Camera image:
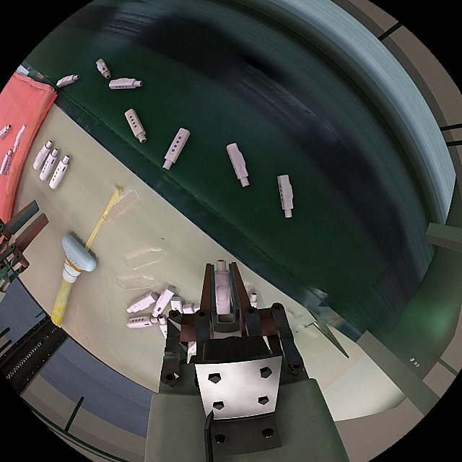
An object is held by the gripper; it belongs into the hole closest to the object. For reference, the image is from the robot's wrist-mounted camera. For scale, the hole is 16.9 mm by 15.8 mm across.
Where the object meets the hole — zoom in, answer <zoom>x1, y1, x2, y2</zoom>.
<zoom>180, 250, 280, 350</zoom>
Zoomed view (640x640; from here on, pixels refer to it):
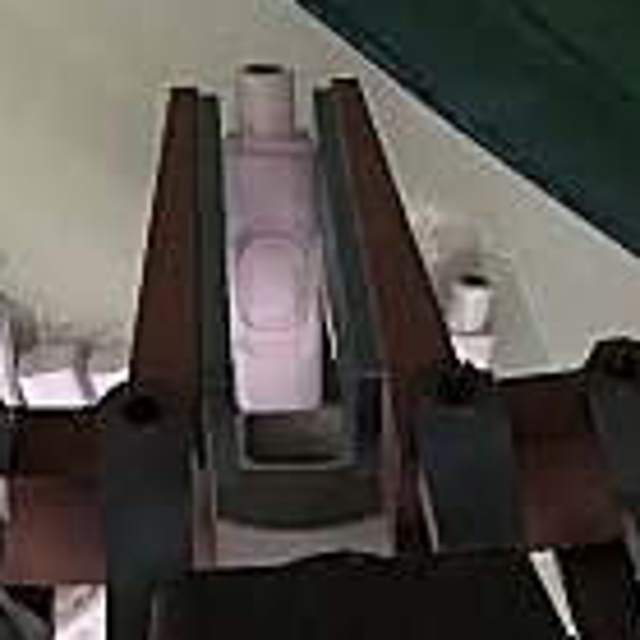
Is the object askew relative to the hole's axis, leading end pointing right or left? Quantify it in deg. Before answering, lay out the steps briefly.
Leading end at [279, 394]
50 mm back along its center line: [266, 112]
If it were straight, that would be at [271, 116]
The difference has a component of 5.4 px left
At about 6.67 px/mm, that's 5.4 / 6.67 = 0.8 mm
Its back end leans asin(0.8 / 50) = 1° that way, so its leading end points right
Answer: Right, 1°
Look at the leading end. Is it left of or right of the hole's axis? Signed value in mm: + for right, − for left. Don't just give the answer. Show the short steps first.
Leading end at [279, 394], hole at [294, 435]
Gap along the axis ≈ 4.7 mm
Pushed straight in, it lands at [280, 416]
Its miss has a component of 13.6 px left
Scale that way ≈ 6.09 px/mm
Offset = 13.6 / 6.09 = 2.2 mm
Answer: -2.2
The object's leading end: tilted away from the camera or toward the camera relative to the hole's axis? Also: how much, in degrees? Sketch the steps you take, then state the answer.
Leading end at [279, 394]
50 mm back along its center line: [266, 112]
If it were straight, that would be at [271, 116]
The difference has a component of 4.8 px away from the camera
At about 2.35 px/mm, that's 4.8 / 2.35 = 2.0 mm
Its back end leans asin(2.0 / 50) = 2° that way, so its leading end points toward the camera
Answer: Toward, 2°
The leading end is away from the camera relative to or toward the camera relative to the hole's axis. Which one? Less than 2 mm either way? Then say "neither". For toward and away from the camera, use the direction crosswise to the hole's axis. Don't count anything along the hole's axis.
Away
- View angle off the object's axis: 58°
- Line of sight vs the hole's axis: 54°
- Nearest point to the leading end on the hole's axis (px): [294, 412]
